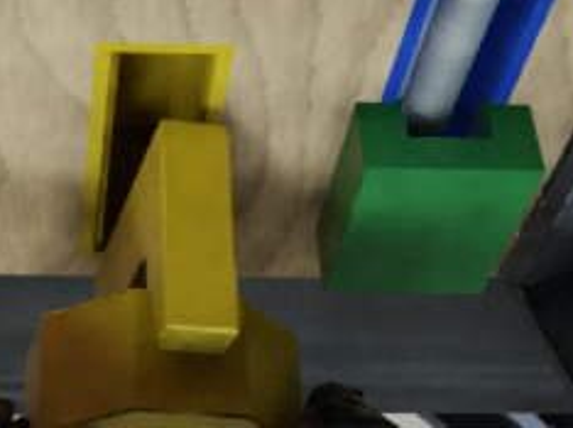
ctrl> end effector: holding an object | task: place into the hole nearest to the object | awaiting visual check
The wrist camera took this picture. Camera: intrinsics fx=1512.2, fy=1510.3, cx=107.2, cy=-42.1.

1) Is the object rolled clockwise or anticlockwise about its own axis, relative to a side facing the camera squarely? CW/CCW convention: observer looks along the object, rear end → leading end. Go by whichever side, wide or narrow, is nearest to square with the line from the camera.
clockwise
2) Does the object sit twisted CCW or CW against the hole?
It sits twisted 8° CW.
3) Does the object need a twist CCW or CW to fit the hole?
It needs an 8° twist CCW.
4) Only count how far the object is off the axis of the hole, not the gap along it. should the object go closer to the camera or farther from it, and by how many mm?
closer to the camera, 6 mm
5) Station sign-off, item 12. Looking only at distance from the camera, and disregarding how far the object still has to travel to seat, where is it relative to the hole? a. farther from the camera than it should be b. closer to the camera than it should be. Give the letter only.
a
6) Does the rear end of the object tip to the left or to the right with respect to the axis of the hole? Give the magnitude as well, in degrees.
1° left
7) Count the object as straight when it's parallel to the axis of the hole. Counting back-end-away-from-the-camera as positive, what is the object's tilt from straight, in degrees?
2 degrees
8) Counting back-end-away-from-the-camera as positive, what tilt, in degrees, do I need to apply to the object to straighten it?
-2 degrees
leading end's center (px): (156, 205)
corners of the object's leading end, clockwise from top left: (160, 117), (229, 124), (152, 278), (94, 273)
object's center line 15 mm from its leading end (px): (159, 335)
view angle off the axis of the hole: 58°
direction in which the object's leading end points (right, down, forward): [0.00, -0.80, 0.60]
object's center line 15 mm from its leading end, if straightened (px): (161, 333)
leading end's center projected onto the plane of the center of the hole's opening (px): (155, 190)
